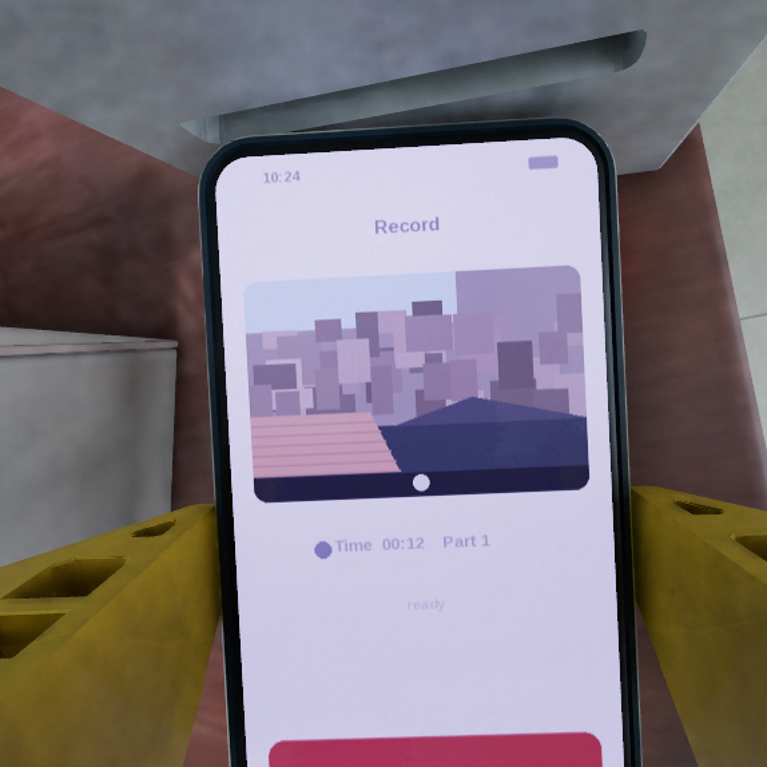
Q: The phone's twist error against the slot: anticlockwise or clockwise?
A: The twist error is clockwise.
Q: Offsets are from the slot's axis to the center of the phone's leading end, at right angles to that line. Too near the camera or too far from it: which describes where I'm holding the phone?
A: Too far from it.
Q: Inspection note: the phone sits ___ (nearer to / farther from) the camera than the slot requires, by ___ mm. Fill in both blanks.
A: Farther from, 9.0 mm
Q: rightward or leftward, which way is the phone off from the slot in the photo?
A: rightward
